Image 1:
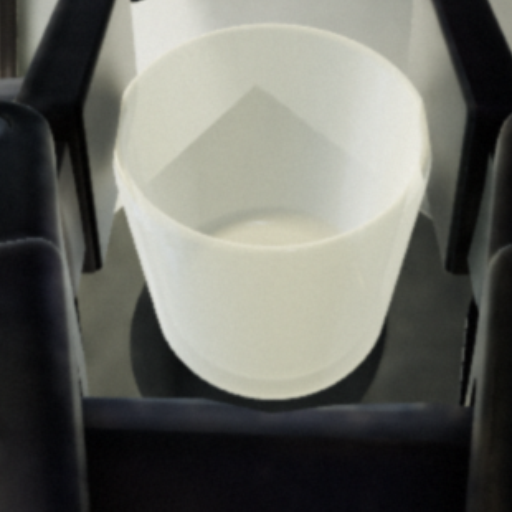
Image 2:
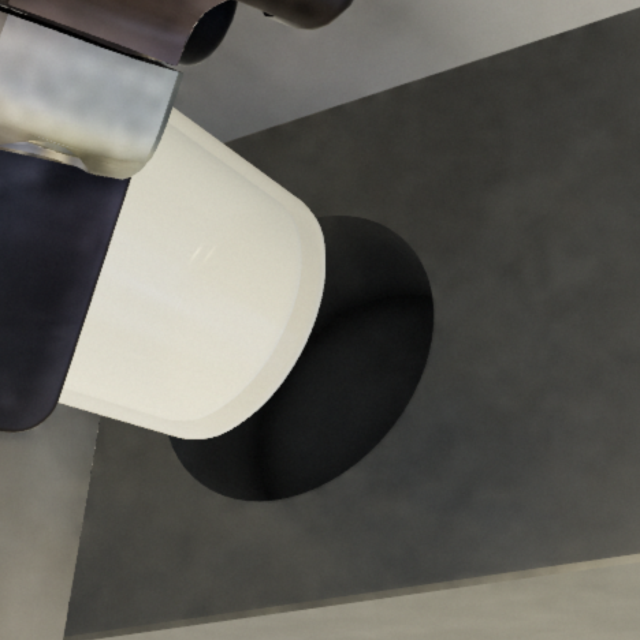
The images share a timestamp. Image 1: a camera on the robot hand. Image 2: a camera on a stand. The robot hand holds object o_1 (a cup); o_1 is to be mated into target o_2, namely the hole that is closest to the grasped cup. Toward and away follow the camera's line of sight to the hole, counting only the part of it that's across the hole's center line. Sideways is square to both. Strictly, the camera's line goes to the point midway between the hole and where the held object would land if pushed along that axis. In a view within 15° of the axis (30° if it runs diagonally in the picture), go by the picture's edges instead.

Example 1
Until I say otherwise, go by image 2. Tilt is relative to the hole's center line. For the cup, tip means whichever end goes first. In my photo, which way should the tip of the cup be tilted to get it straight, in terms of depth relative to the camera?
Away from the camera
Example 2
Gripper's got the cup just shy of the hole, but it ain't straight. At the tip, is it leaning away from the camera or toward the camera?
Toward
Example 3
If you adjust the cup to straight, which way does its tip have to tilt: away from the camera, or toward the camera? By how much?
Away from the camera, 14 degrees
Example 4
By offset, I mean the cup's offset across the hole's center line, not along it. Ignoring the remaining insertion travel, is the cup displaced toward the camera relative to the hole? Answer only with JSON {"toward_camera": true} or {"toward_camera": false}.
{"toward_camera": false}
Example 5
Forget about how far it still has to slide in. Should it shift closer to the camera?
Yes
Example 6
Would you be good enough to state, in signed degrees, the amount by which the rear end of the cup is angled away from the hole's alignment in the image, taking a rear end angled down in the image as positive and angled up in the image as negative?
+11°
